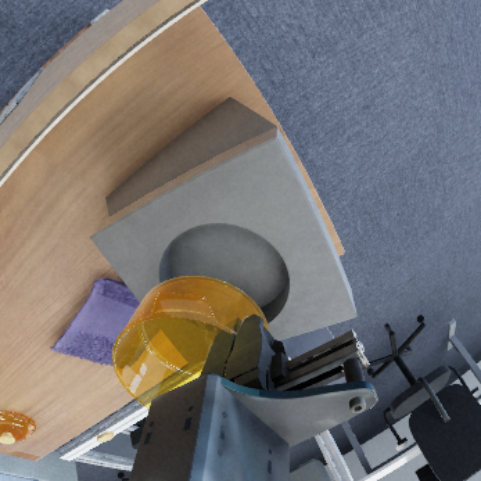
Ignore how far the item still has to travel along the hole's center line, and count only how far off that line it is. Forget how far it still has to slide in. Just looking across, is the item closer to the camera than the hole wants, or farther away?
farther away

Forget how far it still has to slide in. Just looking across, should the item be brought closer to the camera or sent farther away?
closer

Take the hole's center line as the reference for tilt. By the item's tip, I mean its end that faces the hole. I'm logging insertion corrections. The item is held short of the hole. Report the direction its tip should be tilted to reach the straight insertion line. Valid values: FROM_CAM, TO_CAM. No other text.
TO_CAM

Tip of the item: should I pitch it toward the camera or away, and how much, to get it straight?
Toward, 2°

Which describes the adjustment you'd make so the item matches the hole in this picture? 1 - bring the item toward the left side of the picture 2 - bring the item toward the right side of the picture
2

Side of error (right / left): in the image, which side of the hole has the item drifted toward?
Left
